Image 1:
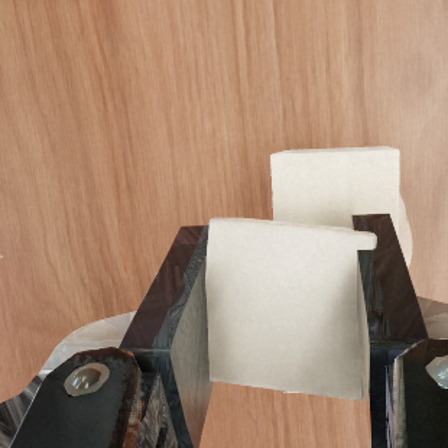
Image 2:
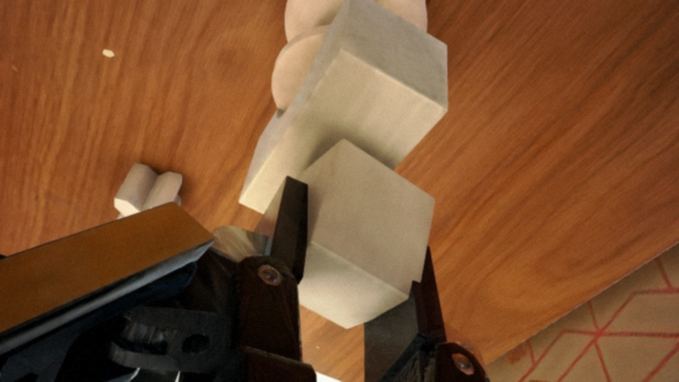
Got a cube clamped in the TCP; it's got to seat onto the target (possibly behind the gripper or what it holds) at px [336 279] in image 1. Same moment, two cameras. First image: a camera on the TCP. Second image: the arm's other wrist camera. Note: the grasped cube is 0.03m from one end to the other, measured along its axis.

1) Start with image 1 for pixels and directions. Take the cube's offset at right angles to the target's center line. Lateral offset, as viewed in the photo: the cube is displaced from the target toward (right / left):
Left
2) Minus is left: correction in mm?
8.9 mm
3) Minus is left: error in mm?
-8.9 mm
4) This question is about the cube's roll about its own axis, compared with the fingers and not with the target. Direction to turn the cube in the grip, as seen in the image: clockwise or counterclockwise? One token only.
counterclockwise
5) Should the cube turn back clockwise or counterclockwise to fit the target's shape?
counterclockwise
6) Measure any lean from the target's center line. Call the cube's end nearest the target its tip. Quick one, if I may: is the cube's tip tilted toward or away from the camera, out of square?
Away
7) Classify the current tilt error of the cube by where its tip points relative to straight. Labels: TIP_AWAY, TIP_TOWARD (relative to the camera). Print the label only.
TIP_AWAY
